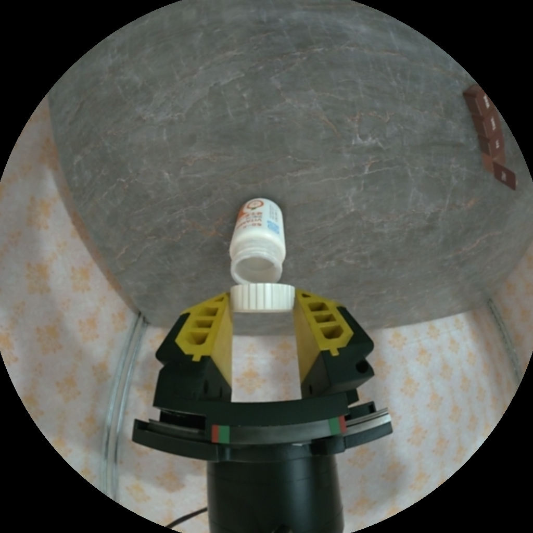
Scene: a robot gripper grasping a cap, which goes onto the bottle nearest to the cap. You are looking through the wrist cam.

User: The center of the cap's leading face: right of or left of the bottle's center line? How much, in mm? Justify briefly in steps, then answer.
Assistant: Leading end at x=262, y=288, bottle at x=255, y=274
Gap along the axis ≈ 12.7 mm
Pushed straight on, it lands at x=263, y=274
Its miss has a component of 7.3 px right
Scale that way ≈ 1.43 px/mm
Offset = 7.3 / 1.43 = 5.1 mm
So: 5.1 mm right
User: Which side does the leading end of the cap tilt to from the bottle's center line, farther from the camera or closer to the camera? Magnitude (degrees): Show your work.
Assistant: If it were straight, the cap would be seen about 52° from end-on
It's seen about 81° from end-on
Its rear end leans 81 - 52 = 29° farther from the camera, so its leading end points closer to the camera
So: 29 degrees closer
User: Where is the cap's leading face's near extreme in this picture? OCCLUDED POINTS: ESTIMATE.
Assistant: x=264, y=283
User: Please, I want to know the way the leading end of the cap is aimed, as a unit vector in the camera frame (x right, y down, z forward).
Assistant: [-0.01, -0.96, 0.27]
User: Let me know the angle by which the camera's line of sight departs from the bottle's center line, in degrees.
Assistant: 47
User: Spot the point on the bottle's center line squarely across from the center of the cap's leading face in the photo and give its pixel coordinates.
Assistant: x=254, y=288
